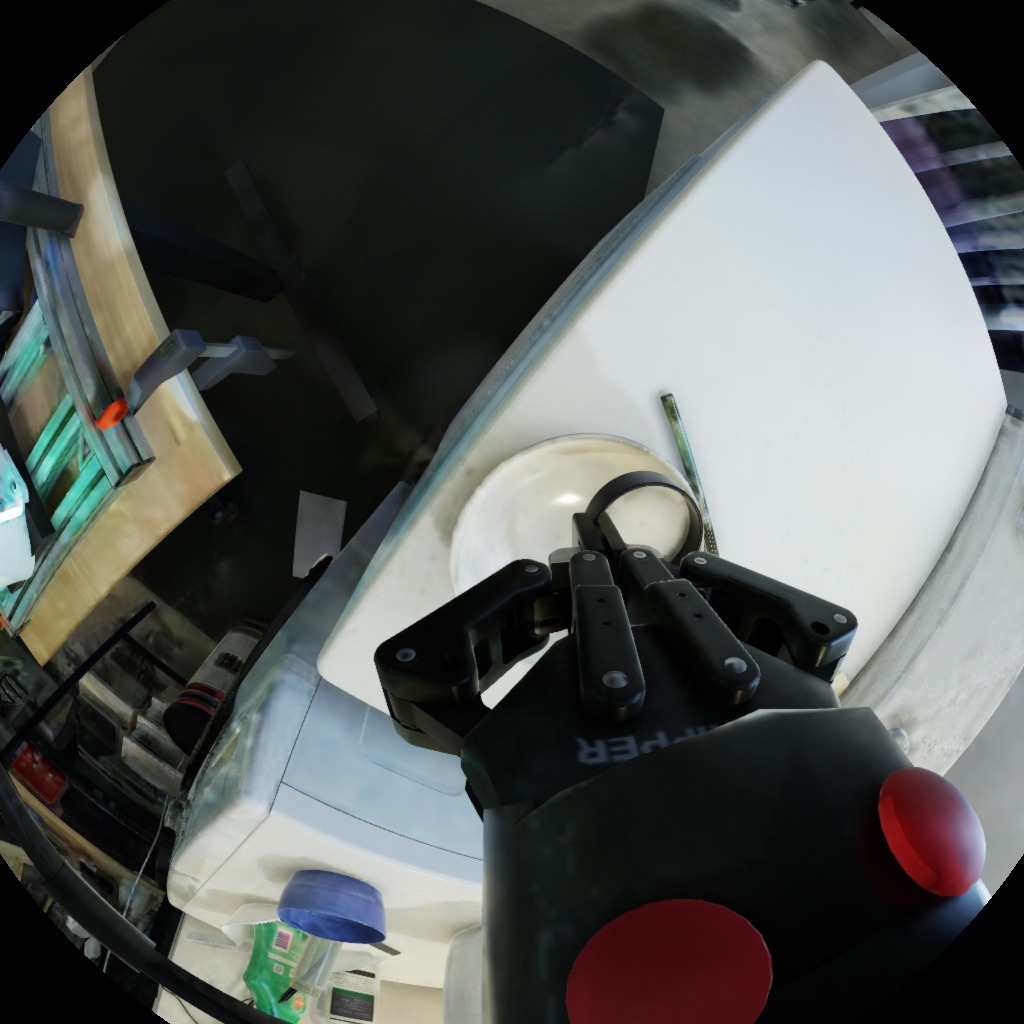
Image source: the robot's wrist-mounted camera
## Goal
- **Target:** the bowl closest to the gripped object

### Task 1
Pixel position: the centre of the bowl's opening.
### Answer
[582, 568]

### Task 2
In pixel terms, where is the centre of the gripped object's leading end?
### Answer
[637, 525]

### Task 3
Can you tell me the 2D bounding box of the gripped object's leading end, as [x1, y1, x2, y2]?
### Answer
[580, 470, 689, 575]

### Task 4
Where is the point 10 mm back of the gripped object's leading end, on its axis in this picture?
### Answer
[644, 536]

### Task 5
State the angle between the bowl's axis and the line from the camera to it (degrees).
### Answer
30 deg

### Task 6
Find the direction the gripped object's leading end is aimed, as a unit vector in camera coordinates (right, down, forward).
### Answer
[-0.05, -0.40, 0.91]

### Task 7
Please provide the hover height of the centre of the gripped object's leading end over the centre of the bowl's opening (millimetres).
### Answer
33.5 mm

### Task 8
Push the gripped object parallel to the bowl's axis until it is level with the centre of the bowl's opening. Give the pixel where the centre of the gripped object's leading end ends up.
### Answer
[613, 503]

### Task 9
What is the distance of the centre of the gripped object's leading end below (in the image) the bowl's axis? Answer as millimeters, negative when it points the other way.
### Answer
-35.1

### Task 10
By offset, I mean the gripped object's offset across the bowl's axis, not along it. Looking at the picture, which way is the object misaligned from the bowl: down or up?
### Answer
Up

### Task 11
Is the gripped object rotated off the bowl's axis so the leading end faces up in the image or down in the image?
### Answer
up

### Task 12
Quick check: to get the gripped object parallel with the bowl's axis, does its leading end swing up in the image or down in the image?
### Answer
down

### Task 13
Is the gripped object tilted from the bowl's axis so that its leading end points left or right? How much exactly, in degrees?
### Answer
right, 3 deg
